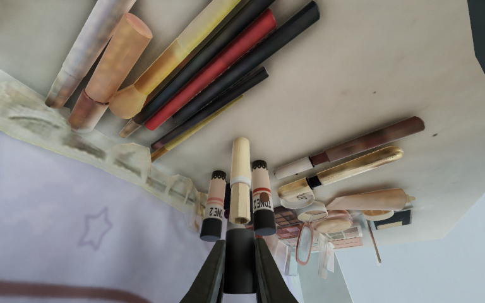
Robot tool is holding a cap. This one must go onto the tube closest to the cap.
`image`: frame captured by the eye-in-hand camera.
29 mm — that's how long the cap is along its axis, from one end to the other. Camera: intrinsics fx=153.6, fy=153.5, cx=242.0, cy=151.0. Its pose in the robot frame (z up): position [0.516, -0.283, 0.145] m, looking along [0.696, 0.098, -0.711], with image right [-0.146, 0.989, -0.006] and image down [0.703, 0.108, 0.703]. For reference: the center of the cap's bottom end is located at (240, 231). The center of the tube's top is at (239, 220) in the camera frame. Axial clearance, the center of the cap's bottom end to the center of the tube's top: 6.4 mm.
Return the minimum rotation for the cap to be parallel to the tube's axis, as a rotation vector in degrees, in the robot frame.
[2, -7, 0]
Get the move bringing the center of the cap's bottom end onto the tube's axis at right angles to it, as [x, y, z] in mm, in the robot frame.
[0.0, -0.5, 0.0]
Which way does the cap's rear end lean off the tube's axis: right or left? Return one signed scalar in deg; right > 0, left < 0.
+1
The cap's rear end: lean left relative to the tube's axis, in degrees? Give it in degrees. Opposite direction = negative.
-1
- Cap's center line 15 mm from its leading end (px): (240, 259)
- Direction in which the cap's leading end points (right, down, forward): [0.00, -0.78, 0.62]
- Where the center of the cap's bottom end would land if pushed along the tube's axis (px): (240, 221)
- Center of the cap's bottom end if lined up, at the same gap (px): (239, 231)
